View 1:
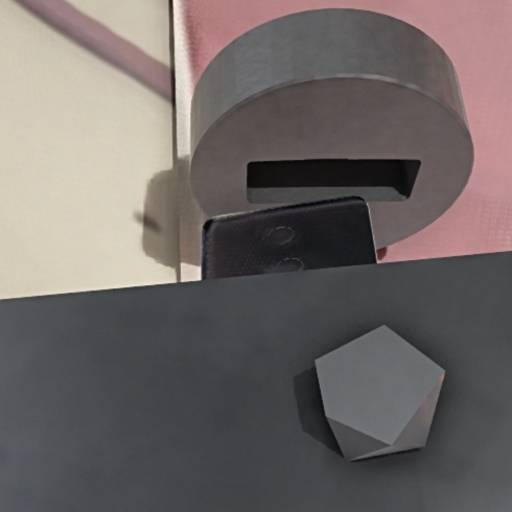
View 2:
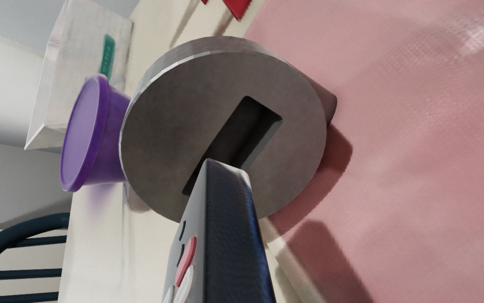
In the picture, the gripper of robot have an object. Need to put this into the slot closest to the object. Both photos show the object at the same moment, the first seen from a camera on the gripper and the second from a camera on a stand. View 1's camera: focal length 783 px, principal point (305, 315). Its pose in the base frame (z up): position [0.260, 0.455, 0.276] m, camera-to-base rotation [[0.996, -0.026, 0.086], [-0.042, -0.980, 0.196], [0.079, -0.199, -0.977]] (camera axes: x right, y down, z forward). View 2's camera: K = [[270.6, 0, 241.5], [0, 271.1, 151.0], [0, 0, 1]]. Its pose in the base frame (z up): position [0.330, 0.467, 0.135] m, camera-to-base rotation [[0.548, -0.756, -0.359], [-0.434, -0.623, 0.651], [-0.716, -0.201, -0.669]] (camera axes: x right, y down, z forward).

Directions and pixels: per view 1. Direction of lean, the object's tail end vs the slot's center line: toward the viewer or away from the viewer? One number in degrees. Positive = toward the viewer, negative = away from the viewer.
6
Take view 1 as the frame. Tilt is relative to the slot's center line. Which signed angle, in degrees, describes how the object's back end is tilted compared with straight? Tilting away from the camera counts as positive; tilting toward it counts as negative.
-6°
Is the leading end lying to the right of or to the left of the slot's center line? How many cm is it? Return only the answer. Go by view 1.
left, 1.3 cm
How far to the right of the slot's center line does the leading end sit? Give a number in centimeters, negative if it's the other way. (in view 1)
-1.3
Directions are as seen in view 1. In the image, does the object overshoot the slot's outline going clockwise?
No.
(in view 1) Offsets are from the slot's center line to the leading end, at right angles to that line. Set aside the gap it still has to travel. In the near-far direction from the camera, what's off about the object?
It's too near the camera.
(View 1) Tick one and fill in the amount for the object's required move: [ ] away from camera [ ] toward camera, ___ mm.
Away from camera, 6 mm
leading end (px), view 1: (286, 221)
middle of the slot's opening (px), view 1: (332, 181)
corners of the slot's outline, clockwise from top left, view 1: (246, 159), (422, 157), (410, 201), (246, 203)
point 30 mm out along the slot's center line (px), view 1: (341, 271)
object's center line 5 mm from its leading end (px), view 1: (287, 236)
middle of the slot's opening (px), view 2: (230, 157)
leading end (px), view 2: (206, 209)
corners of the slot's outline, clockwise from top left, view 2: (243, 93), (286, 117), (219, 207), (178, 193)
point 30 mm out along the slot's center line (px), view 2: (246, 213)
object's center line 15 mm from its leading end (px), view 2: (205, 243)
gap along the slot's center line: 1.7 cm
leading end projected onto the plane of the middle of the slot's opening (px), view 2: (202, 179)
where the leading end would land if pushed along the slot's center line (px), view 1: (283, 172)
